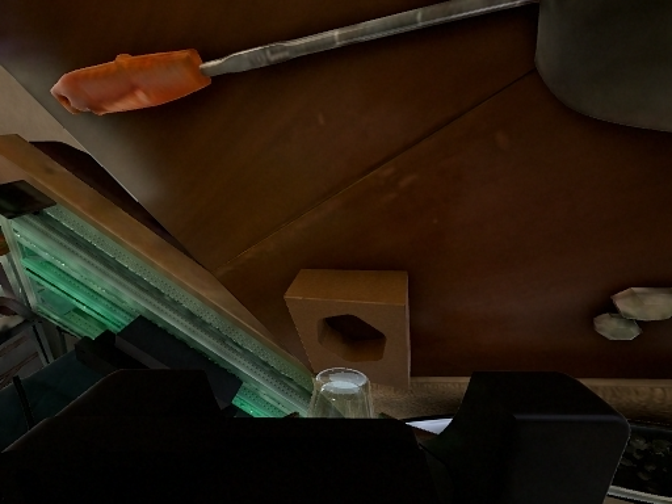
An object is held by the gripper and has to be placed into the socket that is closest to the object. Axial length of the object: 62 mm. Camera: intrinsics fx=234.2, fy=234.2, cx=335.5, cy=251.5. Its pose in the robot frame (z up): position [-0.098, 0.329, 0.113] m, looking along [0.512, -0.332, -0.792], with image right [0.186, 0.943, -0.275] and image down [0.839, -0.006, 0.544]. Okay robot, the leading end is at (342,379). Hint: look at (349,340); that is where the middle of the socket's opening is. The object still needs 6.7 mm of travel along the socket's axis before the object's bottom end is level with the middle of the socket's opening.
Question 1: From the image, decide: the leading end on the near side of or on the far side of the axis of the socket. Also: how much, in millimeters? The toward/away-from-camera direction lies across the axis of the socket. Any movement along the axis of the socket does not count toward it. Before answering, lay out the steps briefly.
Leading end at (342,379), socket at (349,340)
Gap along the axis ≈ 6.7 mm
Pushed straight in, it lands at (344,369)
Its miss has a component of 29.4 px to the far side
Scale that way ≈ 0.86 px/mm
Offset = 29.4 / 0.86 = 34.2 mm
Answer: 34.2 mm to the far side
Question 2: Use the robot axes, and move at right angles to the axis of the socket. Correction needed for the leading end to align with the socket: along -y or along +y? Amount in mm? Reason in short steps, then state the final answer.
Move right ≈ -1.8 mm, along [0.31, 0.95, 0.00]
Move to the far side ≈ -34.3 mm, along [0.95, -0.31, 0.00]
y: -1.8 × 0.95 + -34.3 × -0.31 = 8.9 mm
Answer: 8.9 mm +y
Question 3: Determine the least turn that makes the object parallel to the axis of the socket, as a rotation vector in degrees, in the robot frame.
[11, -8, 0]
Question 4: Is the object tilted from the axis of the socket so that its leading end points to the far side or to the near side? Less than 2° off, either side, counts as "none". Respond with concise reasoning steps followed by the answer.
Leading end at (342,379)
20 mm back along its center line: (341,413)
If it were straight, that would be at (334,411)
The difference has a component of 0.9 px to the far side
At about 0.68 px/mm, that's 0.9 / 0.68 = 1.3 mm
Its back end leans asin(1.3 / 20) = 4° that way, so its leading end points to the near side
Answer: Near side
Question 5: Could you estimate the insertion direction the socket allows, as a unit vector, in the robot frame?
[0.00, 0.00, -1.00]
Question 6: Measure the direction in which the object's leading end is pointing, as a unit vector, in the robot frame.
[-0.13, -0.19, -0.97]
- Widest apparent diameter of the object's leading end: 53 px
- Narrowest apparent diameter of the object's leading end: 23 px
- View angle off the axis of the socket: 56°
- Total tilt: 13°
